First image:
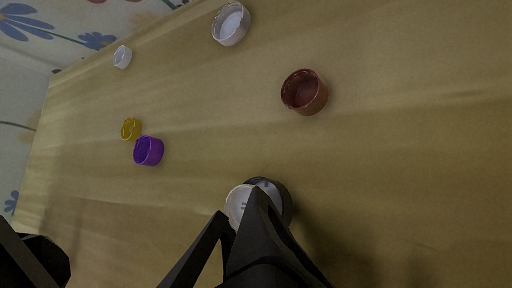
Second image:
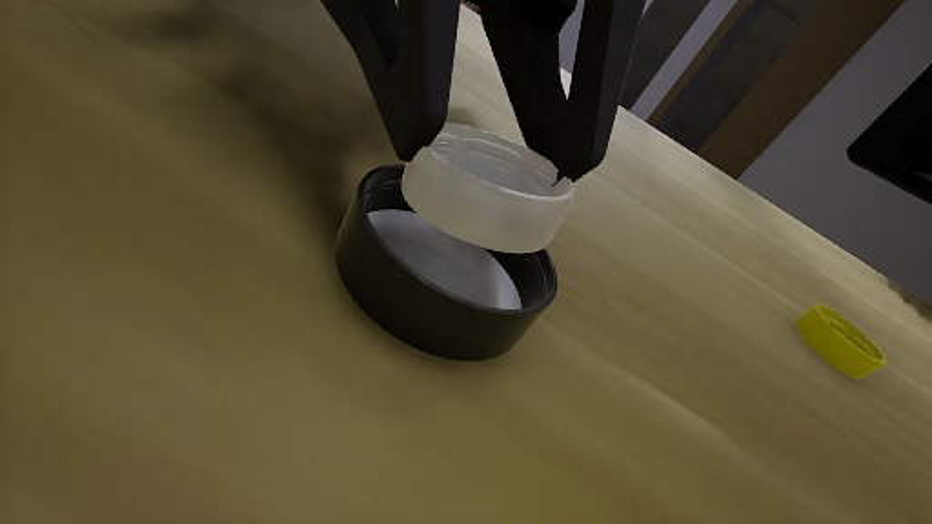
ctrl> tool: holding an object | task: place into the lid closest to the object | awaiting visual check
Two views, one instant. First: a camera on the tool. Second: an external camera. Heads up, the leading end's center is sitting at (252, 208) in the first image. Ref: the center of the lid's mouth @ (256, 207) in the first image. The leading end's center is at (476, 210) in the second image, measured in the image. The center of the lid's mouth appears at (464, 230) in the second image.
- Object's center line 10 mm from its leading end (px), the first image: (244, 208)
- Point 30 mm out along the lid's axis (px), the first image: (227, 205)
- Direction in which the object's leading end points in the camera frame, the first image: [0.45, 0.19, 0.87]
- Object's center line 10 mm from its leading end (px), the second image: (495, 162)
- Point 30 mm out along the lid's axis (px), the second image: (550, 91)
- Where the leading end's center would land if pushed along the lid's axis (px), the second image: (464, 229)
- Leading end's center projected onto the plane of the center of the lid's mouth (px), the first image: (256, 208)
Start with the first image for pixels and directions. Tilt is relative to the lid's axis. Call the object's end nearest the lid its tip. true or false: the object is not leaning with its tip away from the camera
false
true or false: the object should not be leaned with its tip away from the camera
true
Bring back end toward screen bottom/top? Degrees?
Toward screen top, 2°
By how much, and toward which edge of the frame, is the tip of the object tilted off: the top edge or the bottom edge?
2° toward the top edge
